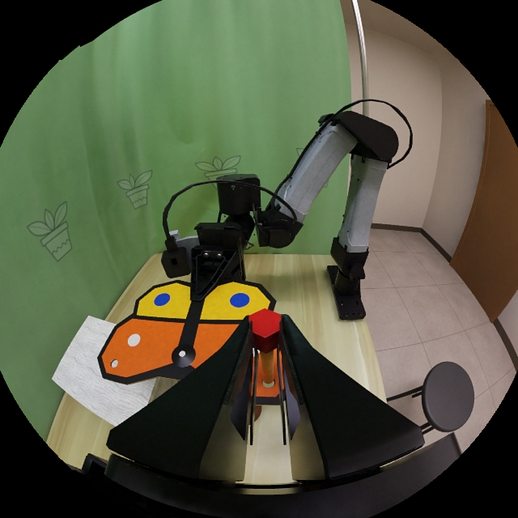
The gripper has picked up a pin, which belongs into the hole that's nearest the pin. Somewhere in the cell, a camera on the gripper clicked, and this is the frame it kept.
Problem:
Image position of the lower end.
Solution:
(268, 379)
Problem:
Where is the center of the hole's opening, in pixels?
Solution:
(268, 382)
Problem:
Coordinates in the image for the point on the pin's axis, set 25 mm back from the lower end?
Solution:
(267, 368)
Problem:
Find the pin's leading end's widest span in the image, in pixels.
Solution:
10 px
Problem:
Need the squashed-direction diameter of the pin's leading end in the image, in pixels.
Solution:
9 px
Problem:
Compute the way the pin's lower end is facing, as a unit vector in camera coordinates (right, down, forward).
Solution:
[0.06, 0.81, 0.58]
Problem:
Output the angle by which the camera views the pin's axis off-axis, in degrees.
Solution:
19 degrees
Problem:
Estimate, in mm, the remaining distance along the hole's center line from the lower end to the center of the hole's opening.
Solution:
Unclear from this far: about 0 to 15 mm. A closer look would settle it.
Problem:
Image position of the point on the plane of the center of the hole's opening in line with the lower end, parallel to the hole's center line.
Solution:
(268, 380)
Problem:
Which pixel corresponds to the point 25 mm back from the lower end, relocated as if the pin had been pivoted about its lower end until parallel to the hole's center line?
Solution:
(268, 368)
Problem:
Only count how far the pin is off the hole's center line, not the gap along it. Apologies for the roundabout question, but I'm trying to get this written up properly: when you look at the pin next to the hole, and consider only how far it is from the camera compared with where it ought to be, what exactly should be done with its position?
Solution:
Move it closer to the camera
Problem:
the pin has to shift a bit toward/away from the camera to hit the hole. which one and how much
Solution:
toward, 1.7 mm
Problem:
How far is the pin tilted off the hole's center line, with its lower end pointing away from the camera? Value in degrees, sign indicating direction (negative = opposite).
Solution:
0
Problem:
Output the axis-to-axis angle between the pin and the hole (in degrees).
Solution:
1 degree
